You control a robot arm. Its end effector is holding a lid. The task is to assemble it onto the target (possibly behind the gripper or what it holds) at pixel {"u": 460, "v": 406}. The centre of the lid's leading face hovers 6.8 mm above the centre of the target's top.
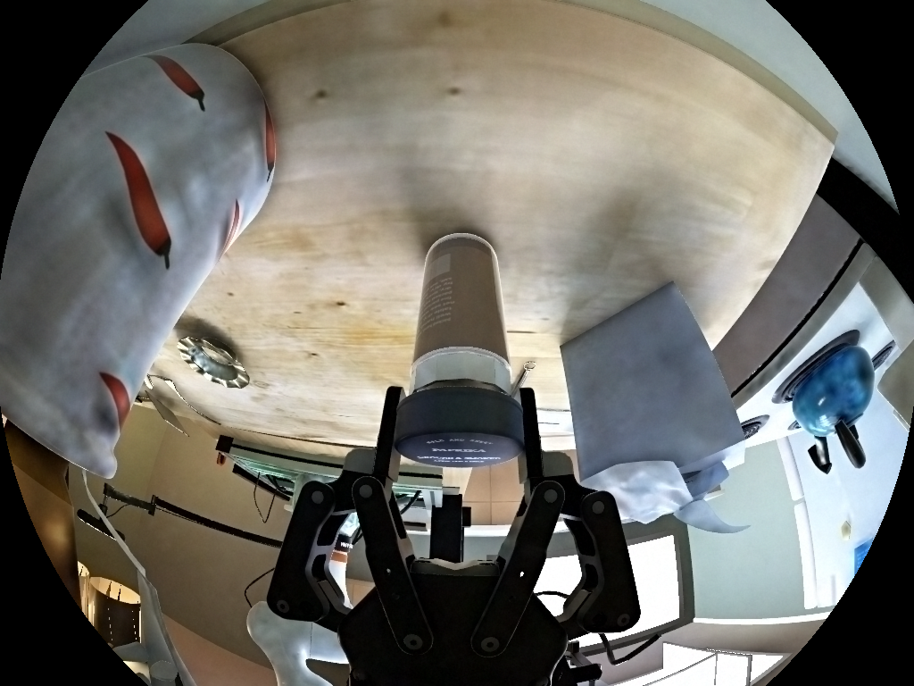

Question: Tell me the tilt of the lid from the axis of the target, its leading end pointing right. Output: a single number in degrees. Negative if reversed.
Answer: 0
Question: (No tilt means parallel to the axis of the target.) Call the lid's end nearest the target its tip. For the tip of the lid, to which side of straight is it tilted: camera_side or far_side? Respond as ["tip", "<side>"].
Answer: ["tip", "camera_side"]
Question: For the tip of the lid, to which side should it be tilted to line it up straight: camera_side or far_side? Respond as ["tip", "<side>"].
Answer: ["tip", "far_side"]
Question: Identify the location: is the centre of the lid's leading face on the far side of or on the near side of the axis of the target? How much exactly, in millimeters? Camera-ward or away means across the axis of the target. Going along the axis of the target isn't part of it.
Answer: Near side, 4.7 mm
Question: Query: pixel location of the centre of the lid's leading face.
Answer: [459, 415]
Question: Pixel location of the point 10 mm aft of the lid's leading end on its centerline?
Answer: [459, 438]
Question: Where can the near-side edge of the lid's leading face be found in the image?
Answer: [460, 385]
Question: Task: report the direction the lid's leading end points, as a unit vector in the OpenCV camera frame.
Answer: [0.02, -0.81, 0.59]
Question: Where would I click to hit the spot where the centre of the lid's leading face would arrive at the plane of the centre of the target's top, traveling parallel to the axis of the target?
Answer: [460, 401]
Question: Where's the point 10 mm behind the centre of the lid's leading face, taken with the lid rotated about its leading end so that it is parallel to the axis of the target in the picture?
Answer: [459, 438]
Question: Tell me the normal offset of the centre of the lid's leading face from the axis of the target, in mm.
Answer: 4.7 mm
